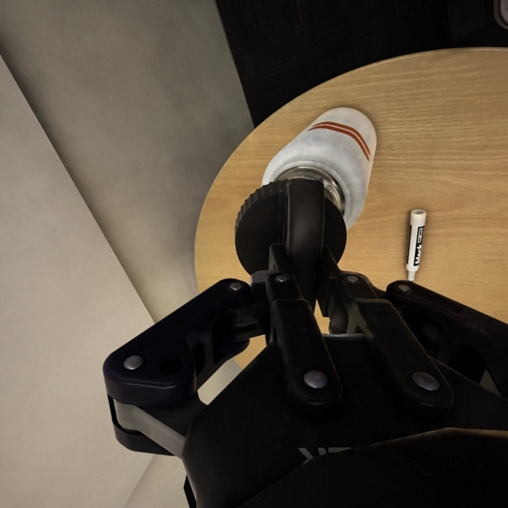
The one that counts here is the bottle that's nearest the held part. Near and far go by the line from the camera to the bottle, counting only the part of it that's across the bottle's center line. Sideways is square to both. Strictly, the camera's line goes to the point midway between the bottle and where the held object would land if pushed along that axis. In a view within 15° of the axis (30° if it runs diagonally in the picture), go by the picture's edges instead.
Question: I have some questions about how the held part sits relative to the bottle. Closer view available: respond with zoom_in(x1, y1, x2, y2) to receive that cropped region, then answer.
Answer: zoom_in(150, 120, 360, 330)
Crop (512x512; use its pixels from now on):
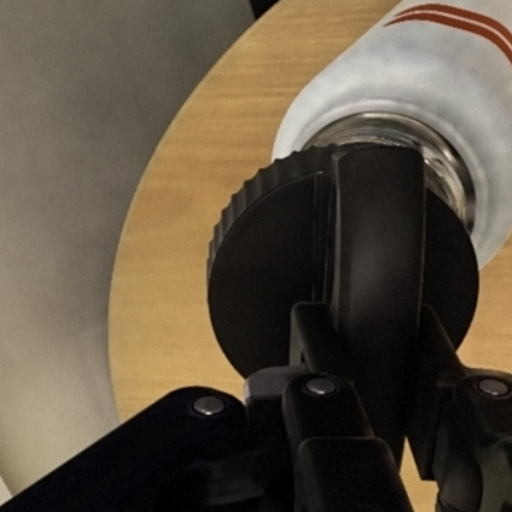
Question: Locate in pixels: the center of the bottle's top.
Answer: [367, 224]
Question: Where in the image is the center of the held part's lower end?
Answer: [334, 268]
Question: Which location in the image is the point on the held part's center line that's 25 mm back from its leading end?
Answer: [346, 307]
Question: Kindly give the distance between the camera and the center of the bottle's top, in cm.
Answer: 25.6 cm
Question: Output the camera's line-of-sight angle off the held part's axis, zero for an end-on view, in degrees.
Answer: 24
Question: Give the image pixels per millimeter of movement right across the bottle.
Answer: 3.1
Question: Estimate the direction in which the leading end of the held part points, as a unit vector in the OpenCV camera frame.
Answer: [-0.03, -0.45, 0.89]
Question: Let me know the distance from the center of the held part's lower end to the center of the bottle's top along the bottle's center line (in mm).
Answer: 42.6
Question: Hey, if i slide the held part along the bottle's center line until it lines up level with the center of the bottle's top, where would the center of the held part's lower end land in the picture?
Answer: [369, 208]
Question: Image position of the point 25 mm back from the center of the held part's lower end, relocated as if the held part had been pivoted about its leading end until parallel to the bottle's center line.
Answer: [307, 312]
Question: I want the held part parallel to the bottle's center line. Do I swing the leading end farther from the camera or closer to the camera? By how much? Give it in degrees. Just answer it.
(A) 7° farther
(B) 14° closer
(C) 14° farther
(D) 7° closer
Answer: B
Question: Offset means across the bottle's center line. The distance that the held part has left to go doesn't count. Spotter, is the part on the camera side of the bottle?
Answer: Yes
